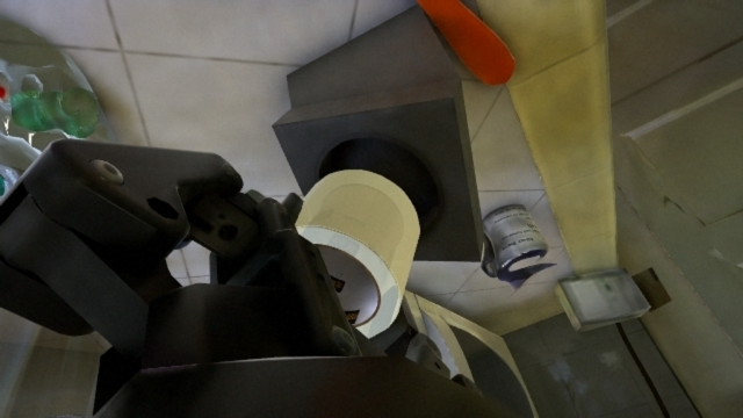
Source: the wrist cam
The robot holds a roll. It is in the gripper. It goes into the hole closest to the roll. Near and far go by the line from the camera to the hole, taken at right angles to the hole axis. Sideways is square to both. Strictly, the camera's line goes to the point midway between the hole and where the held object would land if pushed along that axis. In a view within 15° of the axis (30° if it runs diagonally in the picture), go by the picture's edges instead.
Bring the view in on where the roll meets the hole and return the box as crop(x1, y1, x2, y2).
crop(250, 100, 500, 350)
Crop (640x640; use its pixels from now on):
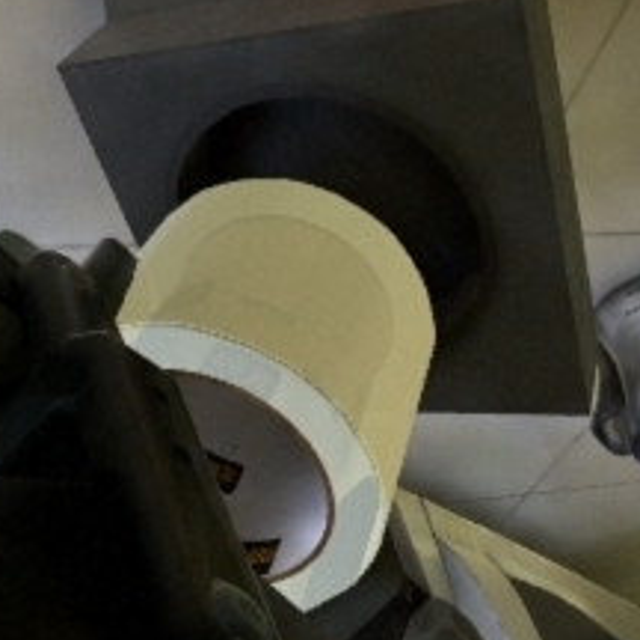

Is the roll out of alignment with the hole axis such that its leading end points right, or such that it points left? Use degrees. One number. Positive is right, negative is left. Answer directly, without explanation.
-0.2

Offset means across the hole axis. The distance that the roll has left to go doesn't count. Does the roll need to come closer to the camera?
Yes.

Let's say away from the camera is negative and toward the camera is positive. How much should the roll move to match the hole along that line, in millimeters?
+14.9 mm

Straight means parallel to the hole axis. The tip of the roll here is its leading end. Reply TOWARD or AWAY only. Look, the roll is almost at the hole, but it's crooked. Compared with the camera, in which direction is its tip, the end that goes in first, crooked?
AWAY

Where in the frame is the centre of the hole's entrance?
(323, 239)

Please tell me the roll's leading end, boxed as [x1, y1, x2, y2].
[144, 177, 433, 433]

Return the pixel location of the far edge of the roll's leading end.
(233, 414)

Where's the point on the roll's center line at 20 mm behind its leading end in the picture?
(253, 376)

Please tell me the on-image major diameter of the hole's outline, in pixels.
318

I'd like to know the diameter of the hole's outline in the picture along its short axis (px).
246

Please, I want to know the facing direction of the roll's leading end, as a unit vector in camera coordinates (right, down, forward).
[0.25, -0.51, 0.82]

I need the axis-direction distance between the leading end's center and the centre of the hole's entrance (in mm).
7.4

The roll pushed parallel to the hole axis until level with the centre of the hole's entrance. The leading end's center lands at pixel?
(296, 291)

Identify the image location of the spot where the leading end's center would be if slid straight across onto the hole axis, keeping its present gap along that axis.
(311, 263)
